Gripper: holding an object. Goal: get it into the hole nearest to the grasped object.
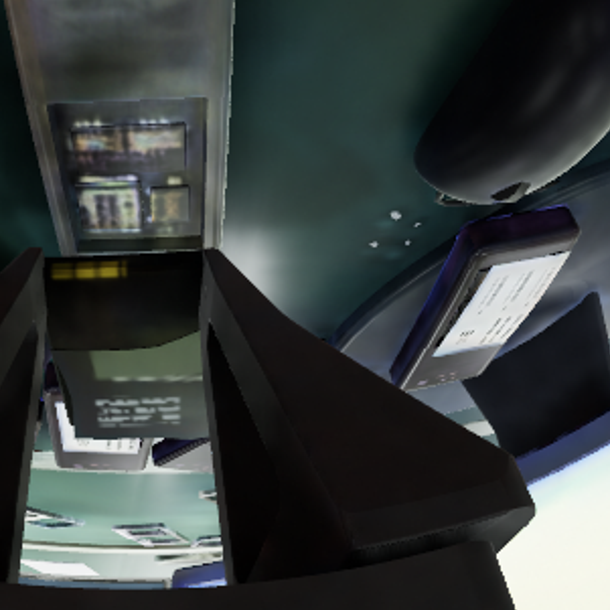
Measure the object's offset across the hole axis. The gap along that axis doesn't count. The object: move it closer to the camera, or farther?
Closer
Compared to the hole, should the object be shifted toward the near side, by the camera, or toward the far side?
Toward the near side, 9.7 mm.
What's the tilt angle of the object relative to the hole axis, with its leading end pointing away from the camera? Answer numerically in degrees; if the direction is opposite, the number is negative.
14
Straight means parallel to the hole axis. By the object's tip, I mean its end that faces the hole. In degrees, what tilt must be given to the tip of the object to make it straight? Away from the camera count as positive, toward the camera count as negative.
-14°
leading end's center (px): (130, 342)
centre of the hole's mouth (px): (133, 186)
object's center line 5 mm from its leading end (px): (130, 358)
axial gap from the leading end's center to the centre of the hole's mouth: 3.93 cm
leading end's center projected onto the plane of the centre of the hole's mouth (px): (130, 210)
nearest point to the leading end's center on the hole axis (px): (133, 321)
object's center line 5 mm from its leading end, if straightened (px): (130, 361)
